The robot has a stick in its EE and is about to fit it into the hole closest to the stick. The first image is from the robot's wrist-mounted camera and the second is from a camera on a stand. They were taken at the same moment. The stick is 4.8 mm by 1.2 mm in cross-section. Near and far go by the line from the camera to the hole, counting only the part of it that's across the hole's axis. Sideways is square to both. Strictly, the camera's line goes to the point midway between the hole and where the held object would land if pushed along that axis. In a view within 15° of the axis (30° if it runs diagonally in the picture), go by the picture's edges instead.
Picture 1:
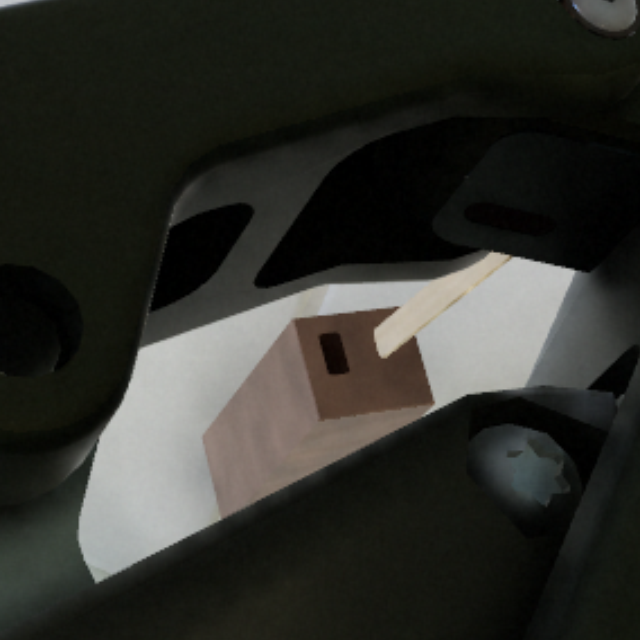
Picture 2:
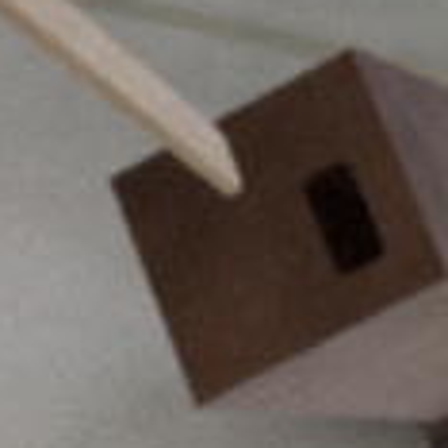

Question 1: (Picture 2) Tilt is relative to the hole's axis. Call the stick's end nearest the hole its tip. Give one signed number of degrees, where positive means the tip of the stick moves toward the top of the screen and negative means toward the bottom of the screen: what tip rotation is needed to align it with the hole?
10

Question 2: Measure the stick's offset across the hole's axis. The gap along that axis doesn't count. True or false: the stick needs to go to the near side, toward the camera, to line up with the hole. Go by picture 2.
True

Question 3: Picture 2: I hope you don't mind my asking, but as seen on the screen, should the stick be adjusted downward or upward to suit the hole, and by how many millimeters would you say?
Downward, 1.4 mm

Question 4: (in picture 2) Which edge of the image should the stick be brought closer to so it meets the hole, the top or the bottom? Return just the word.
bottom

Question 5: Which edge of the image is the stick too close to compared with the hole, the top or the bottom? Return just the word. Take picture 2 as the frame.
top
